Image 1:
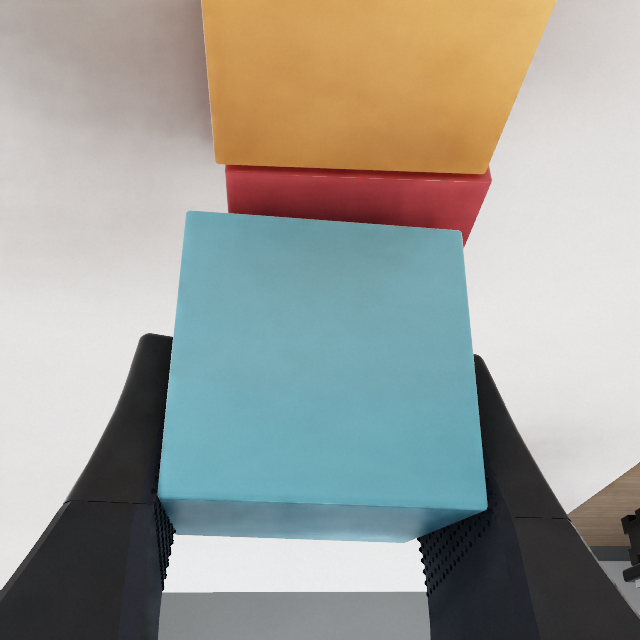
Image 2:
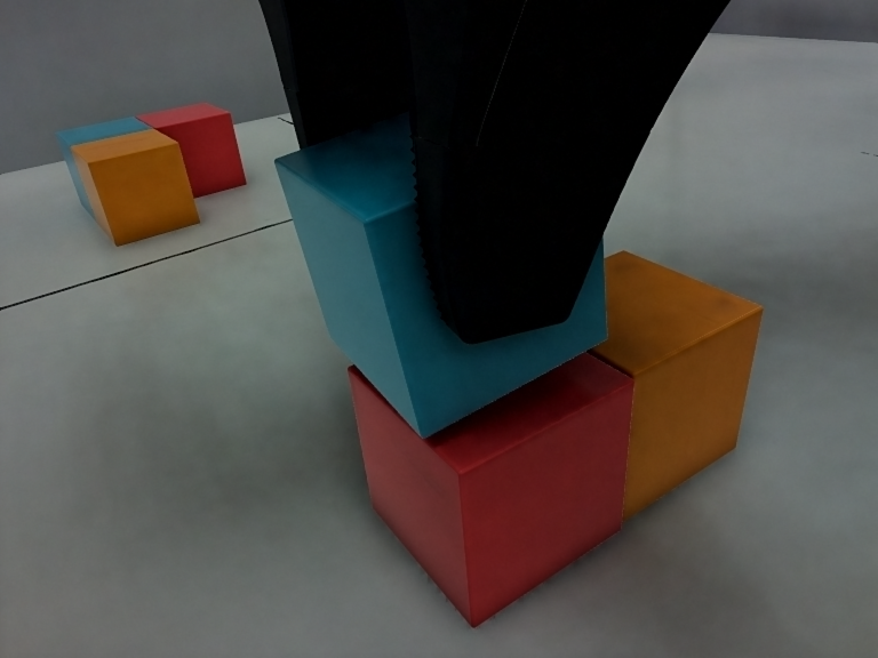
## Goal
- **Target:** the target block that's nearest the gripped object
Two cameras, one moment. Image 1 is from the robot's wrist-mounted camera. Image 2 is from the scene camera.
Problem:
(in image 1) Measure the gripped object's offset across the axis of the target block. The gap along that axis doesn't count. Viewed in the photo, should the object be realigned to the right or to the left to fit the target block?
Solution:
Right

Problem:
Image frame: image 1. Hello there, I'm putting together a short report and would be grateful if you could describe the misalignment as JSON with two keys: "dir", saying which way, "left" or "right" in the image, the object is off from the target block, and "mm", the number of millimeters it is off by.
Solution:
{"dir": "left", "mm": 7}

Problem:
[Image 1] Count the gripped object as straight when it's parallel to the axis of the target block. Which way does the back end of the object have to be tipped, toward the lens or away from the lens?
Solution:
Toward the lens

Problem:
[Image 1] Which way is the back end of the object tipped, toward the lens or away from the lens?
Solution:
Away from the lens

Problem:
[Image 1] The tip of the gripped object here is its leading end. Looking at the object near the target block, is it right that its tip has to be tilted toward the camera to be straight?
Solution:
No

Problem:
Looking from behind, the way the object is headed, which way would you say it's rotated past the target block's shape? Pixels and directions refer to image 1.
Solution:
Clockwise.

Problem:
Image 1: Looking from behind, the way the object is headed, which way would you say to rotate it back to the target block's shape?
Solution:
Counterclockwise.
